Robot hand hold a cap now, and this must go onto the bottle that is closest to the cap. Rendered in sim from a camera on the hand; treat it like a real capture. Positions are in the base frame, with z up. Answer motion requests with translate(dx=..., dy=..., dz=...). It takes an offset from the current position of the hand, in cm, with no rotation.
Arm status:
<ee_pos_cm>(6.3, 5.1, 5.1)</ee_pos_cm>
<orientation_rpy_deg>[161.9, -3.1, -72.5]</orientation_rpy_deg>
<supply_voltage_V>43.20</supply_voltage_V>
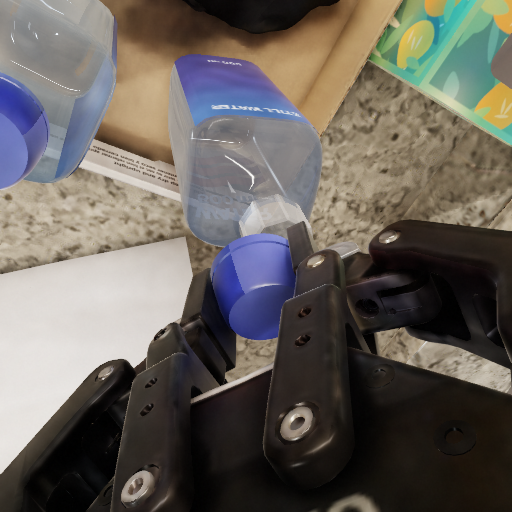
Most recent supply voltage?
43.20 V
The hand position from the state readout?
(6.3, 5.1, 5.1)
